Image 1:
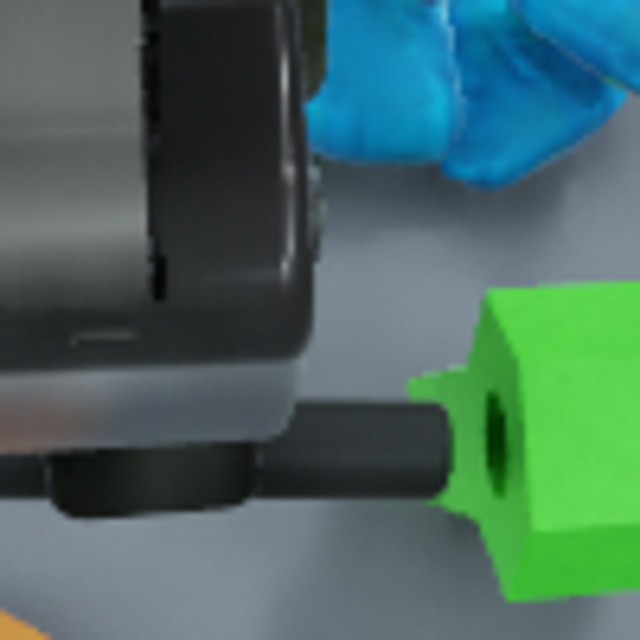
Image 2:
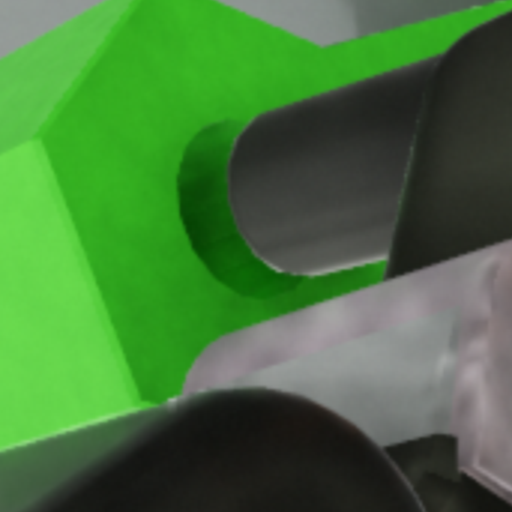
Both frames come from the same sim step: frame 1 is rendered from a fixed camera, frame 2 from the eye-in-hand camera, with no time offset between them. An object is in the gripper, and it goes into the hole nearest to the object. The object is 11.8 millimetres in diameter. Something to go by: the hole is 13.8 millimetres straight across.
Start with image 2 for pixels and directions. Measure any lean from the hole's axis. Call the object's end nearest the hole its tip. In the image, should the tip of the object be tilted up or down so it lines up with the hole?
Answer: down
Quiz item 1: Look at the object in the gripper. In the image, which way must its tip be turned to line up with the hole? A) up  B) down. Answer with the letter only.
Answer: B
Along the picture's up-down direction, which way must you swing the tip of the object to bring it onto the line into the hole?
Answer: Downward
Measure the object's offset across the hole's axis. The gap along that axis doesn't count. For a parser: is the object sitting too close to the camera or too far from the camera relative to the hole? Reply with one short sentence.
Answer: It is too close to the camera.
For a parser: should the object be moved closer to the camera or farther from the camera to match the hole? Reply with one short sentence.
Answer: It should be moved farther from the camera.
